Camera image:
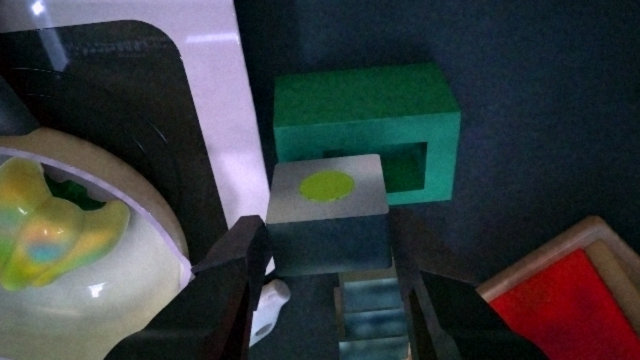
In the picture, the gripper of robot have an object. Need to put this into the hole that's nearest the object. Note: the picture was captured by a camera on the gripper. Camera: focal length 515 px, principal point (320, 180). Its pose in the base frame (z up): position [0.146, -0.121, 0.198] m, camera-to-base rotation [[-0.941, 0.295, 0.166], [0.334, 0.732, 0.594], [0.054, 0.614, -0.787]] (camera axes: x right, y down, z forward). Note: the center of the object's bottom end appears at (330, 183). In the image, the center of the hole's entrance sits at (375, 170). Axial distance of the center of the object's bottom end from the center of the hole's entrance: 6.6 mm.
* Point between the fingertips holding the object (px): (330, 217)
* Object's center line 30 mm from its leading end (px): (330, 232)
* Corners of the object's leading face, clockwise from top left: (275, 163), (379, 153), (382, 202), (284, 211)
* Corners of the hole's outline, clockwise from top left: (322, 150), (427, 140), (424, 190), (326, 198)
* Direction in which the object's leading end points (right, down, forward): [0.02, -0.52, 0.85]
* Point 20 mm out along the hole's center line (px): (382, 204)
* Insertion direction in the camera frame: [-0.05, -0.61, 0.79]
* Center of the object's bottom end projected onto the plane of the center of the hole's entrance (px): (328, 172)
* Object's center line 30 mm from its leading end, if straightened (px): (336, 240)
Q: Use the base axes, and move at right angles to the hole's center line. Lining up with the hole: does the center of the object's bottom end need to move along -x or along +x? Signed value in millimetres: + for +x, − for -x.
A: -16.7
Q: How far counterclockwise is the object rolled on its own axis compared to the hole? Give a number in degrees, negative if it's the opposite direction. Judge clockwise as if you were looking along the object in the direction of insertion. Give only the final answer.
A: 3
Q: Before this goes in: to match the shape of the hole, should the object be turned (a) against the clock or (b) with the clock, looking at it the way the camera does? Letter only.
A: b
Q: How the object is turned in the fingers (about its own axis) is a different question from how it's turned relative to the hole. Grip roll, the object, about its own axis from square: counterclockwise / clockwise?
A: Counterclockwise
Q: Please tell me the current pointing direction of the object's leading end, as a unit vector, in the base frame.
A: [-0.03, 0.13, -0.99]
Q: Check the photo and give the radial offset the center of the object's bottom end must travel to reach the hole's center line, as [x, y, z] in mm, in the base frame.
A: [-16.7, 5.8, 0.0]
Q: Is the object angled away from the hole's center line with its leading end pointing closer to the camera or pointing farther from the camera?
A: Farther
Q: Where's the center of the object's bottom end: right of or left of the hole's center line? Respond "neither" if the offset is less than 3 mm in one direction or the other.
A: Left
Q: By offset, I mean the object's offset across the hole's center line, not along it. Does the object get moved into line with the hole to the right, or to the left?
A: right
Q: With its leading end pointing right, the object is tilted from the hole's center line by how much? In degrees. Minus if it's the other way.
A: 3
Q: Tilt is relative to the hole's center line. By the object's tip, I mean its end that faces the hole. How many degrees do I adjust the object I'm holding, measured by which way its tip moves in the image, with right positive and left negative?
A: -3°
